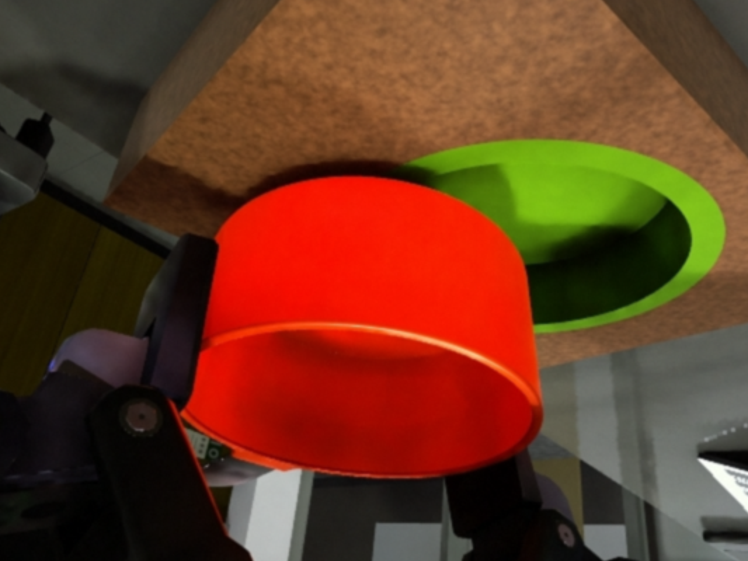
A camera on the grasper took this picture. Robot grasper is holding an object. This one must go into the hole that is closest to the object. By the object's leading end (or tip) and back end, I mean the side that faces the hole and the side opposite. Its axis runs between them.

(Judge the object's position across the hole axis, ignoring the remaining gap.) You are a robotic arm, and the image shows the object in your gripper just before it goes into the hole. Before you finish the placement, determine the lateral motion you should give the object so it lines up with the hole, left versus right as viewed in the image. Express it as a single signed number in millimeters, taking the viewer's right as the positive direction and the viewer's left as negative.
+33.4 mm

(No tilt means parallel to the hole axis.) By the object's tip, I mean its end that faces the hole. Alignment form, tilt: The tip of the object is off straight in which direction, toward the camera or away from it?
The tip is off straight by 8° away from the camera.

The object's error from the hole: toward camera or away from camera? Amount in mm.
Toward camera, 5.8 mm.

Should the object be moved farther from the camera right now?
Yes
